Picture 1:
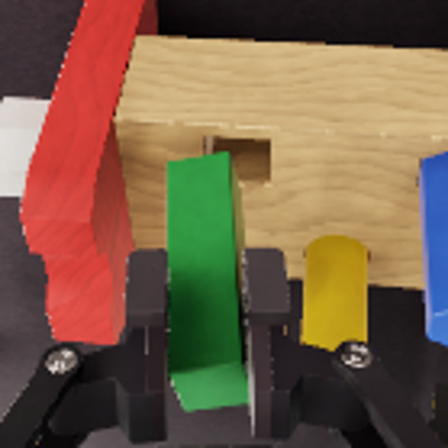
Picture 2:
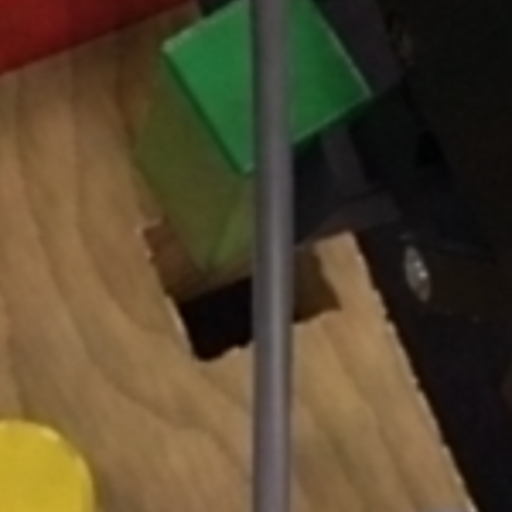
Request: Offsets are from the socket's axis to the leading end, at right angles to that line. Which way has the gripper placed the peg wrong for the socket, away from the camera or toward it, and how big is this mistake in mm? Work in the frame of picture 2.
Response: Away from the camera, 7.3 mm.
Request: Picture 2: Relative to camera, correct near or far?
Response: Near
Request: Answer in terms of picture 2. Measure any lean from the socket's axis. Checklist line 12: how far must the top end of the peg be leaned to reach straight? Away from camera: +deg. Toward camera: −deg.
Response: 8°
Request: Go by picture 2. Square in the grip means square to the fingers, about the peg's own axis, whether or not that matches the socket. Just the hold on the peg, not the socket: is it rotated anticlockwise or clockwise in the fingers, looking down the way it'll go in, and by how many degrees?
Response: Anticlockwise, 13°
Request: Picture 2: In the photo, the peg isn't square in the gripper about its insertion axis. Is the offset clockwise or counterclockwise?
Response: Counterclockwise
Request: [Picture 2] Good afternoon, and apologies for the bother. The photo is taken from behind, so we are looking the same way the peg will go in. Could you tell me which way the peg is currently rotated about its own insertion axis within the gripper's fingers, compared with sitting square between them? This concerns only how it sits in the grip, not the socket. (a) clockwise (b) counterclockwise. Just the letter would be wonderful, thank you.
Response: b
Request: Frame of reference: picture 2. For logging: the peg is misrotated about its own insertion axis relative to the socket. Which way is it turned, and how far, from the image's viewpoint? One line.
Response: counterclockwise 10 degrees
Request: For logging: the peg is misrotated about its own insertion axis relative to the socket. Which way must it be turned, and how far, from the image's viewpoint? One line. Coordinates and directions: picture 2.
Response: clockwise 10 degrees
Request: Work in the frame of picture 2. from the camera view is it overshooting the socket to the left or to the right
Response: to the left
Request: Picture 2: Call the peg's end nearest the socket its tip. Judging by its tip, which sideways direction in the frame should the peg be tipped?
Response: Right
